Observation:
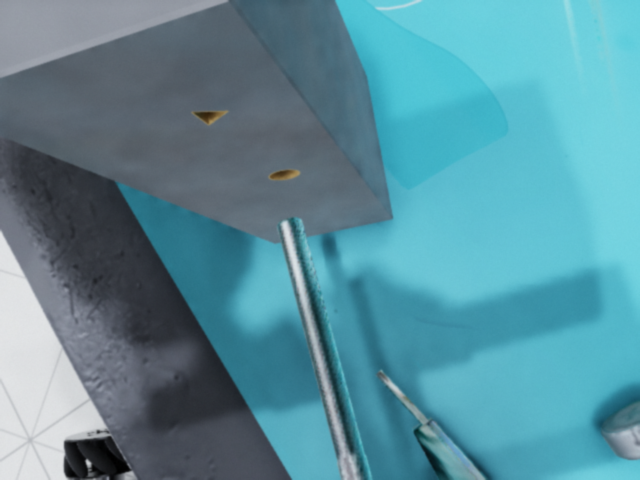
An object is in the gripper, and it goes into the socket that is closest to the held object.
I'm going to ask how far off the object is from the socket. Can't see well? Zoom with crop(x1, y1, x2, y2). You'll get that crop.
crop(170, 90, 450, 370)
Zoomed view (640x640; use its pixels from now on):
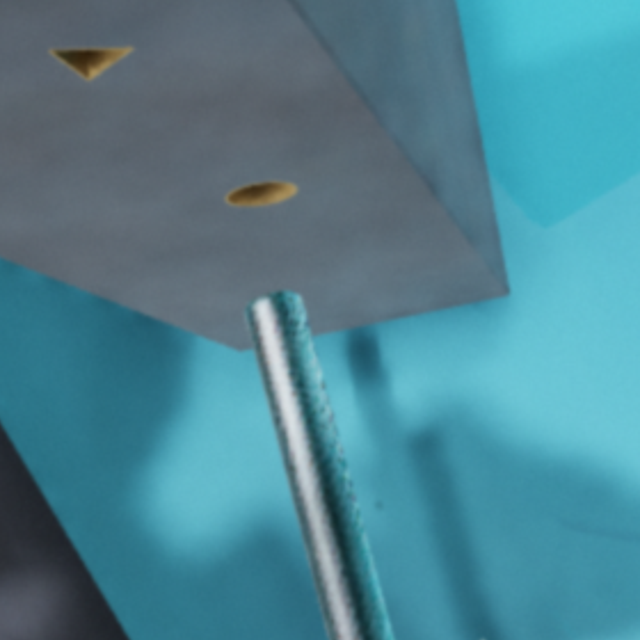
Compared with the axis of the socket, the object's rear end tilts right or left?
Right
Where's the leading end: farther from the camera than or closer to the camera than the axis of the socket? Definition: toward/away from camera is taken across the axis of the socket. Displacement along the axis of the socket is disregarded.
Closer
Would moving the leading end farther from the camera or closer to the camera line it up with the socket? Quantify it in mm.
3.4 mm farther
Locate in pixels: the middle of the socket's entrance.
(261, 194)
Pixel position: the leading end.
(271, 299)
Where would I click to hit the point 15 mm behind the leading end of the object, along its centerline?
(314, 462)
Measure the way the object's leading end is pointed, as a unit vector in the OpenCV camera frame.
[-0.26, -0.94, 0.21]
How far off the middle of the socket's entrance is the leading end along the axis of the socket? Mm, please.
10.9 mm
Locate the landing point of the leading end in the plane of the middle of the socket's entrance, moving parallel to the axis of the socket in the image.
(254, 183)
